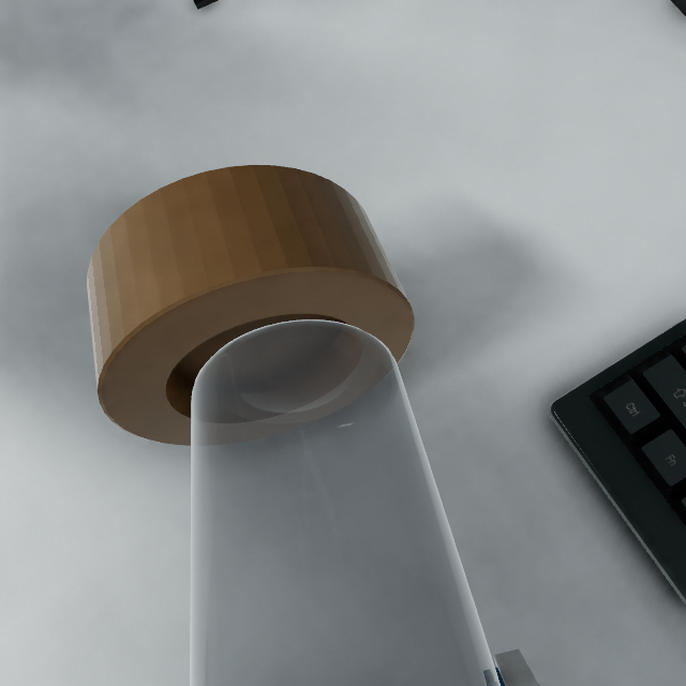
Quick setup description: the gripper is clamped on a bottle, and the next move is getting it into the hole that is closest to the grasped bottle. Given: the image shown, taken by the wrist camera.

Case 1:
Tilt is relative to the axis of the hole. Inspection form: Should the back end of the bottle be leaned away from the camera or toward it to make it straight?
The back end should be leaned 9° away from the camera.
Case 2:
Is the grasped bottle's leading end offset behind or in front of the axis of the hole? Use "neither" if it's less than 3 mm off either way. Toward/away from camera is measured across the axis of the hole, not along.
in front
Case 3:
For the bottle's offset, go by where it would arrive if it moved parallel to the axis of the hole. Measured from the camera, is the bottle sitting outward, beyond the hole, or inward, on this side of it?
Inward
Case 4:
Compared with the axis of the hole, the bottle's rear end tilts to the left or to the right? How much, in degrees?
7 deg left
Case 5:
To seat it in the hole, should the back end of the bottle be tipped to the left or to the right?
right
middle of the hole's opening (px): (269, 375)
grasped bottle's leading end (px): (296, 380)
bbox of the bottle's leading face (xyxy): [199, 315, 387, 429]
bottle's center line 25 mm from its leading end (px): (307, 452)
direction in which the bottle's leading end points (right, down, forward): [-0.18, -0.76, 0.63]
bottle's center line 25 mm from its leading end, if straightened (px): (319, 454)
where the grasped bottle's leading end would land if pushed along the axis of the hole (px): (290, 362)
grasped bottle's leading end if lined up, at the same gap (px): (274, 392)
